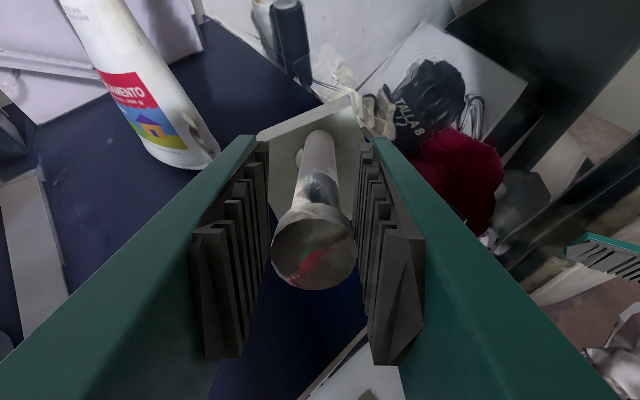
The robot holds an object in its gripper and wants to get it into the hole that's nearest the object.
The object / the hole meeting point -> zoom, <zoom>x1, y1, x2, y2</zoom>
<zoom>260, 70, 380, 190</zoom>
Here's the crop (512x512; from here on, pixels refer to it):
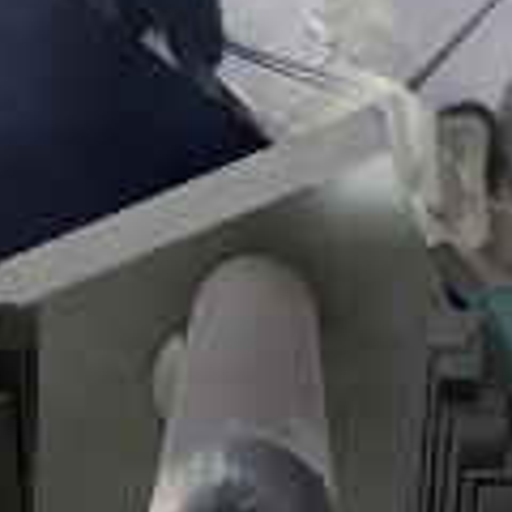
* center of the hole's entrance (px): [215, 385]
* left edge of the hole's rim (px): [152, 375]

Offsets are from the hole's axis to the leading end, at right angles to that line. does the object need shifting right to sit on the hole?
no

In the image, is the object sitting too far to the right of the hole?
Yes
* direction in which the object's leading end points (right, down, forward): [0.01, -0.43, 0.90]
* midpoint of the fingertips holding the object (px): [226, 481]
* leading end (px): [254, 316]
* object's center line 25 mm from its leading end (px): [251, 374]
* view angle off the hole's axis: 16.8°
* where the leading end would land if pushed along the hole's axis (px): [254, 312]

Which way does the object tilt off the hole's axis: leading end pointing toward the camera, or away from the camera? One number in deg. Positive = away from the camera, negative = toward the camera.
-1.3

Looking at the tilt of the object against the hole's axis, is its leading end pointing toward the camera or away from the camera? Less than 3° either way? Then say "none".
none

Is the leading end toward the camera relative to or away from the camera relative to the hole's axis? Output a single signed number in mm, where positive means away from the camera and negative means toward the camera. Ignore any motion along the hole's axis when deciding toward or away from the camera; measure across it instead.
-10.6

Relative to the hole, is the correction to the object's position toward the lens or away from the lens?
Away from the lens
